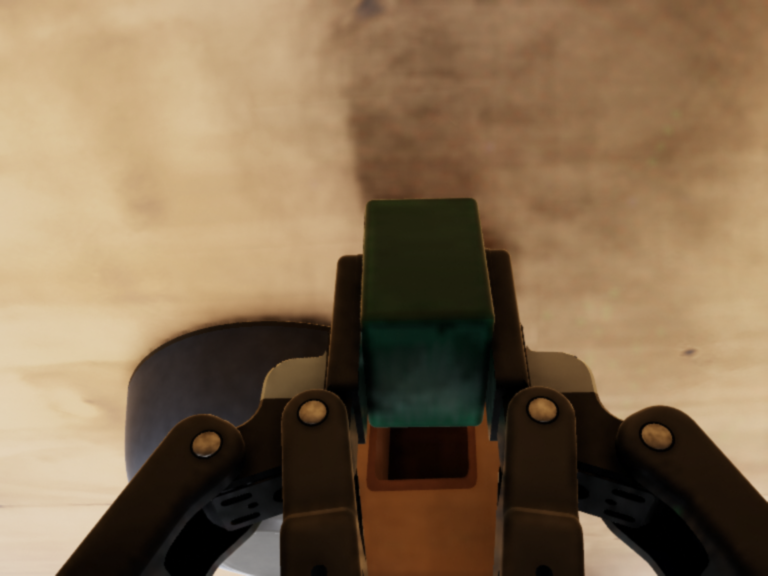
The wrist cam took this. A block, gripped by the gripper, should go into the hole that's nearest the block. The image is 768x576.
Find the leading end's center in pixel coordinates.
[422, 362]

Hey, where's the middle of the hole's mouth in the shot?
[421, 417]

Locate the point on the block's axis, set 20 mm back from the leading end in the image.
[423, 305]

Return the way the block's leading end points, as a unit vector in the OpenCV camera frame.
[0.03, 0.72, 0.70]

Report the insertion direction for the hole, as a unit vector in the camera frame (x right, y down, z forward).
[0.17, 0.66, 0.73]

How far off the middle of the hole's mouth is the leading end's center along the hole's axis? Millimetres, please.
45.2 mm

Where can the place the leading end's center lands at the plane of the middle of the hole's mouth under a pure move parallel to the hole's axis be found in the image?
[442, 452]

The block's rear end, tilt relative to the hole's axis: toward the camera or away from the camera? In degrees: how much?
3° away

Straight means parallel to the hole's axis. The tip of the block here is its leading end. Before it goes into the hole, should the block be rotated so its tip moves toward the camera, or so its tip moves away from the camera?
It should be rotated so its tip moves away from the camera.

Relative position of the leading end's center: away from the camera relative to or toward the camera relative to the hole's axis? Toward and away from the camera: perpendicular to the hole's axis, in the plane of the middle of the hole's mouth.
toward

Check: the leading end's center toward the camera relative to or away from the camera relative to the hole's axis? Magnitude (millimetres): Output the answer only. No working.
12.9 mm toward

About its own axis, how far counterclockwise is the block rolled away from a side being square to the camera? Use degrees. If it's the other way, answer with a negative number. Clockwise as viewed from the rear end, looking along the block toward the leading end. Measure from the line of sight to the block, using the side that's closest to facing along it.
+2

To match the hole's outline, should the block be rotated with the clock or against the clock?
with

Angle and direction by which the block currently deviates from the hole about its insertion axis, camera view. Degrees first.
3° counterclockwise

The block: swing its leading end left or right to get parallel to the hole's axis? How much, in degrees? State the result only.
8° right

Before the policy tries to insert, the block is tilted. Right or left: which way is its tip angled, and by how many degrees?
Left, 8 degrees

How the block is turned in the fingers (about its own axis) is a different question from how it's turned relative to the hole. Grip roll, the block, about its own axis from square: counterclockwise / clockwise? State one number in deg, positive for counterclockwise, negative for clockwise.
+1
